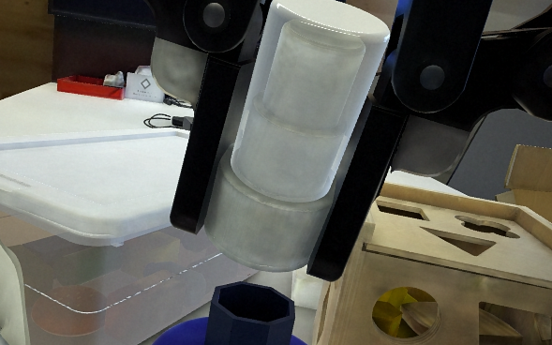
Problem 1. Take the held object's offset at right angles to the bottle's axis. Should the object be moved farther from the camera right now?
Yes
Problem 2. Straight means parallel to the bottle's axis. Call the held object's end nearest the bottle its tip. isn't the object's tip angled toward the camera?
no
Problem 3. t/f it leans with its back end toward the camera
true
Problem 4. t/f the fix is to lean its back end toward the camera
false
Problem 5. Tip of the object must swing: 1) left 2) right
2
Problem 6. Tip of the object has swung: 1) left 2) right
1
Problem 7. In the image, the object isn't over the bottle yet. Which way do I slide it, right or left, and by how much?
Right, 1.3 mm
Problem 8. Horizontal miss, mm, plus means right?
-1.3 mm
